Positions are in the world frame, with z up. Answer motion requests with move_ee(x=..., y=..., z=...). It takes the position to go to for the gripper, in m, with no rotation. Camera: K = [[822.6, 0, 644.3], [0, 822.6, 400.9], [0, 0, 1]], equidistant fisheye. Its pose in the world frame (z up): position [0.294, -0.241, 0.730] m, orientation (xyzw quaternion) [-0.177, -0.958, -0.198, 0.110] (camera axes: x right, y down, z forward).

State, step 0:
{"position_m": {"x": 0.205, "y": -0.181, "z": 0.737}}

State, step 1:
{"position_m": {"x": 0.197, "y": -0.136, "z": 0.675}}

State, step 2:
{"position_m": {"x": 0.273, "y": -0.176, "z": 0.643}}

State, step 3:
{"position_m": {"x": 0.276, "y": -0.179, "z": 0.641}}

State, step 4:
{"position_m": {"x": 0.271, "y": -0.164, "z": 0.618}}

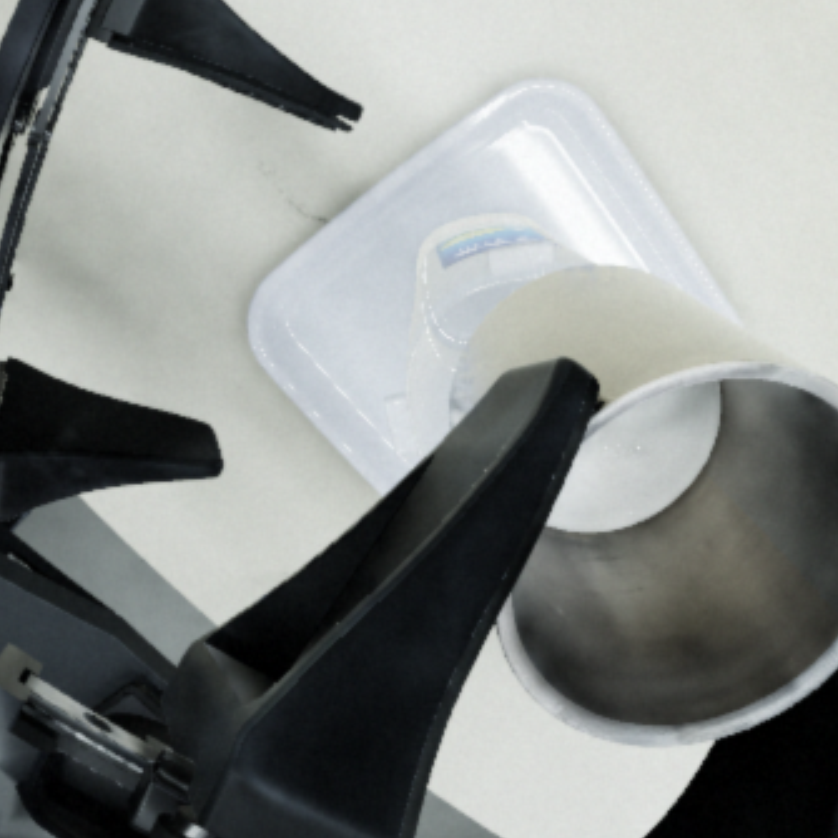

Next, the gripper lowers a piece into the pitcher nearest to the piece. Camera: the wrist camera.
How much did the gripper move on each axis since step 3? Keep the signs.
{"x": -0.005, "y": 0.015, "z": -0.023}

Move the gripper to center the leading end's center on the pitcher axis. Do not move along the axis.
move_ee(x=0.280, y=-0.156, z=0.618)

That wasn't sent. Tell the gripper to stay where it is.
move_ee(x=0.271, y=-0.164, z=0.618)
